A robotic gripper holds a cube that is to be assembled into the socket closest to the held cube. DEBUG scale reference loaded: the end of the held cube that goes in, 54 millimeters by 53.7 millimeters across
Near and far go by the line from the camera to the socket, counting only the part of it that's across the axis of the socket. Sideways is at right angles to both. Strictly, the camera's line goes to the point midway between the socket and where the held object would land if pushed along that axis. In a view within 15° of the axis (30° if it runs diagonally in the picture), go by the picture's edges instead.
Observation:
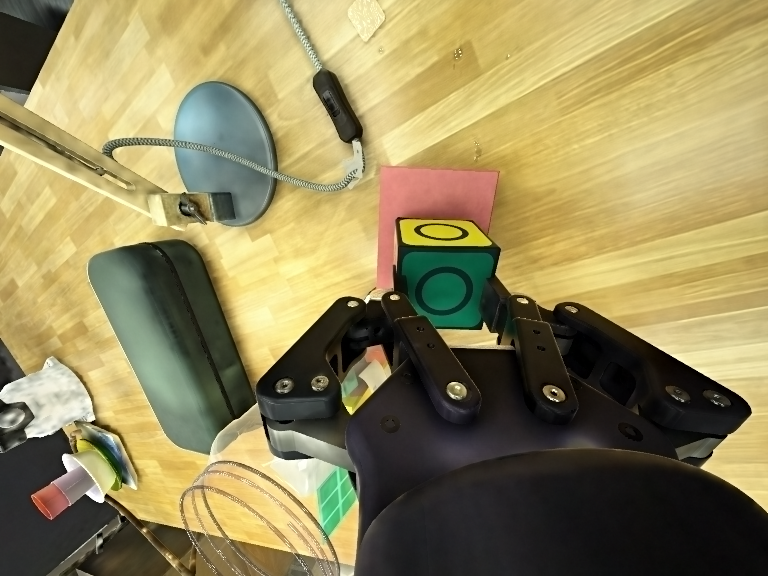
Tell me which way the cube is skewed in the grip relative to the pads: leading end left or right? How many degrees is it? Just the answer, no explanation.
0°
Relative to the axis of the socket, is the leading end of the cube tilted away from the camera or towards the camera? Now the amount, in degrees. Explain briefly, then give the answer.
Leading end at (430, 255)
50 mm back along its center line: (442, 288)
If it were straight, that would be at (438, 277)
The difference has a component of 11.5 px away from the camera
At about 1.64 px/mm, that's 11.5 / 1.64 = 7.0 mm
Its rear end leans asin(7.0 / 50) = 8° that way, so its leading end points towards the camera
Answer: 8° towards
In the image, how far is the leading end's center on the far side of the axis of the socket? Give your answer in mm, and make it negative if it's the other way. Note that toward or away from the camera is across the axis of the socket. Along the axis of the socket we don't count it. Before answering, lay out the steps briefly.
Leading end at (430, 255), socket at (430, 256)
Gap along the axis ≈ 5.5 mm
Pushed straight in, it lands at (429, 253)
Its miss has a component of 3.2 px towards the camera
Scale that way ≈ 1.29 px/mm
Offset = 3.2 / 1.29 = 2.5 mm
Answer: -2.5
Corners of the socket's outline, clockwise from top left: (396, 217), (473, 221), (462, 292), (392, 287)
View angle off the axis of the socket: 16°
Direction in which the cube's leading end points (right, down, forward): [0.01, -0.48, 0.88]
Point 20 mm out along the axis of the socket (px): (433, 263)
